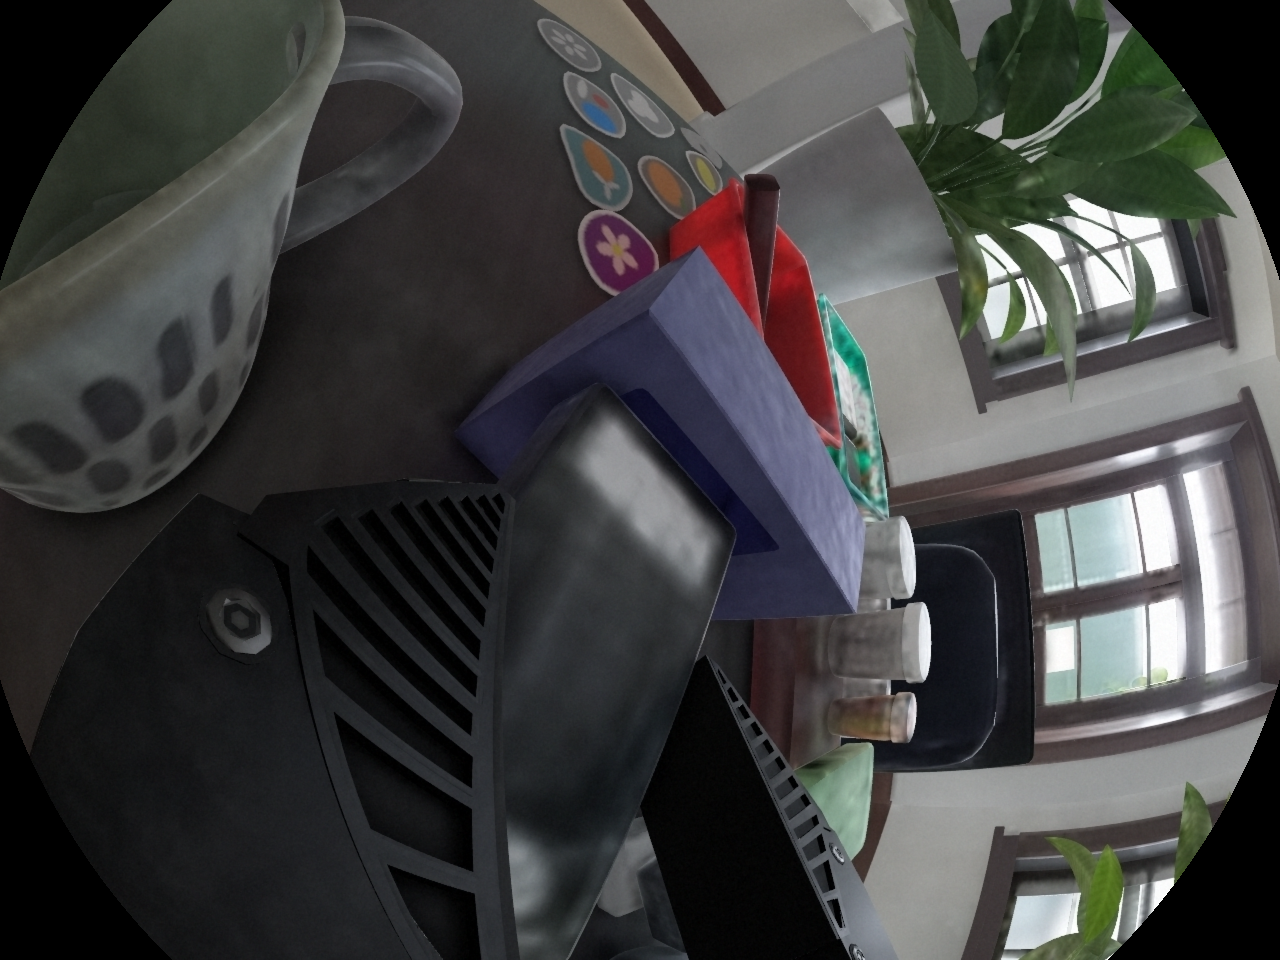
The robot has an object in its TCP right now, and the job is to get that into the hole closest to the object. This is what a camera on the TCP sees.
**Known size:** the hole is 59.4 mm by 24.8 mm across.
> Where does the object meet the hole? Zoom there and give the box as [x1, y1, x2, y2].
[400, 130, 1110, 840]
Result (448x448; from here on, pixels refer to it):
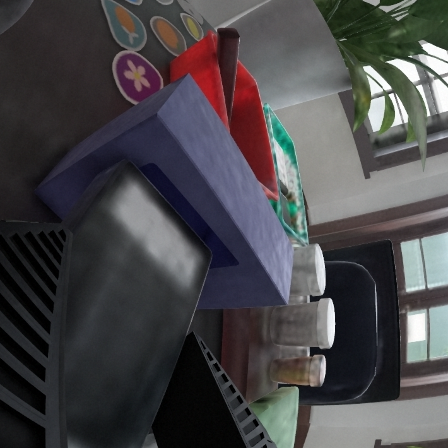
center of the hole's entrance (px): (181, 224)
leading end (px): (159, 213)
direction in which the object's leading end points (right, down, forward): [0.36, -0.71, 0.60]
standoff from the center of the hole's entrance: 0.0018 m
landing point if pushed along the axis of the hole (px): (161, 210)
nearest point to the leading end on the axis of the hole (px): (179, 228)
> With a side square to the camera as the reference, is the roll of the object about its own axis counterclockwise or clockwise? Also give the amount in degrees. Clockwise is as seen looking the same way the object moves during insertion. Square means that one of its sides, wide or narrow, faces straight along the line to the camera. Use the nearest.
clockwise, 34°
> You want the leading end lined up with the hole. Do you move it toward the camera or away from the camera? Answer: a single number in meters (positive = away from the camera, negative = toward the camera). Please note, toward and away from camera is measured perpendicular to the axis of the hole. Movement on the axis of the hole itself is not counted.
+0.0036
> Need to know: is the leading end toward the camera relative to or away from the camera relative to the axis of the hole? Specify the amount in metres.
toward, 0.0036 m
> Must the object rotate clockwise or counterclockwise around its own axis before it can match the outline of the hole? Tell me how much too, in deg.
clockwise, 1°
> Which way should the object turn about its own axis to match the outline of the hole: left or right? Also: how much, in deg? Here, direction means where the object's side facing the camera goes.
right, 1°
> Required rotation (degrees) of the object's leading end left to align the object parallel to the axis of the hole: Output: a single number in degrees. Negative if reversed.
0
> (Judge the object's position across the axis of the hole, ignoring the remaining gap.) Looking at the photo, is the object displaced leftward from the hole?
Yes
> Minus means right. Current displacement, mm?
9.4 mm
